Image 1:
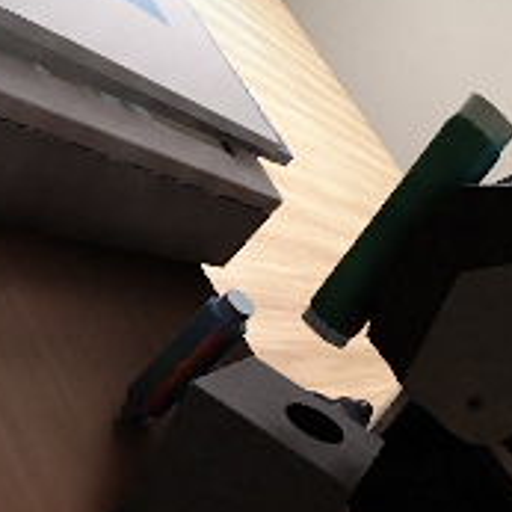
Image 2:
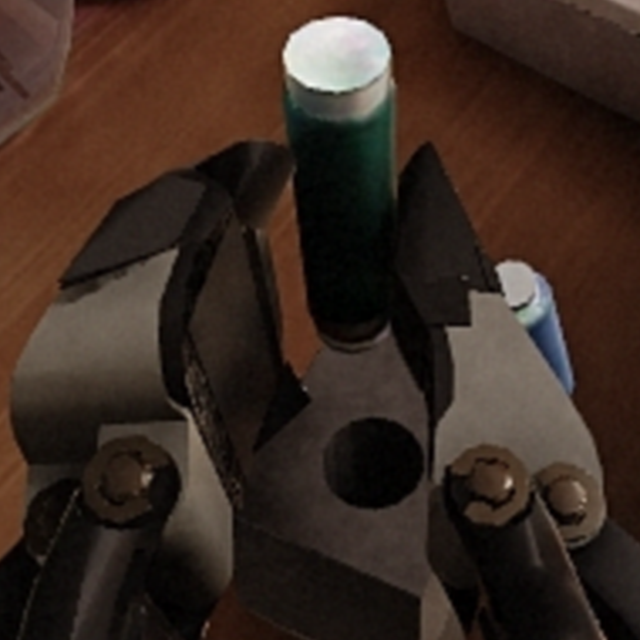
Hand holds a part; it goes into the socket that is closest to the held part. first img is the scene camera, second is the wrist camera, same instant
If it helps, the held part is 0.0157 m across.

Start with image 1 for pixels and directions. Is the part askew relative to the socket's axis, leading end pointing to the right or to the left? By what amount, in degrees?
Left, 8°
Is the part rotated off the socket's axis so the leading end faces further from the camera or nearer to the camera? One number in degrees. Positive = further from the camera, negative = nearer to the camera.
-3
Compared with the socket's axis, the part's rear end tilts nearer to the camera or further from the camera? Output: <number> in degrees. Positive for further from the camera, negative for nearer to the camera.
3
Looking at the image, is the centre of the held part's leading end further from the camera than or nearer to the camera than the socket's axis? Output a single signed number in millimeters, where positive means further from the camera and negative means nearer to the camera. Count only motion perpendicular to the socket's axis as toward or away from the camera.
-6.5
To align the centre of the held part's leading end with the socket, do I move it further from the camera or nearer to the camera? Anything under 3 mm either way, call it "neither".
Further
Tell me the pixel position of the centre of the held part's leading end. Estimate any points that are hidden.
x=322, y=331
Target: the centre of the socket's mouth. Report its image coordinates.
x=315, y=423
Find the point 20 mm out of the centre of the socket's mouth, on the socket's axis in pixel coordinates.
x=348, y=367
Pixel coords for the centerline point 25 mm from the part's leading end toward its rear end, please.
x=381, y=256
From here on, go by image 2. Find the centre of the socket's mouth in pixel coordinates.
x=373, y=461
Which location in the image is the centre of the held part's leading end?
x=352, y=319
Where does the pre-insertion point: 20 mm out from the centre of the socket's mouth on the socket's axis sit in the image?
x=370, y=399
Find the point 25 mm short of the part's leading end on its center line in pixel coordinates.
x=347, y=239
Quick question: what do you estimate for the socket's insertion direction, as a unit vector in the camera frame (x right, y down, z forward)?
[0.00, 0.78, 0.63]
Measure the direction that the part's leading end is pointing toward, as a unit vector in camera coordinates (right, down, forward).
[0.00, 0.68, 0.74]
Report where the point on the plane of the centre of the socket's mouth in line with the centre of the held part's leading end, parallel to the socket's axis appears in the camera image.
x=356, y=406
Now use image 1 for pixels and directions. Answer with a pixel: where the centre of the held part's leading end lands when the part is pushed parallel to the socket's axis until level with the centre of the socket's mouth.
x=277, y=411
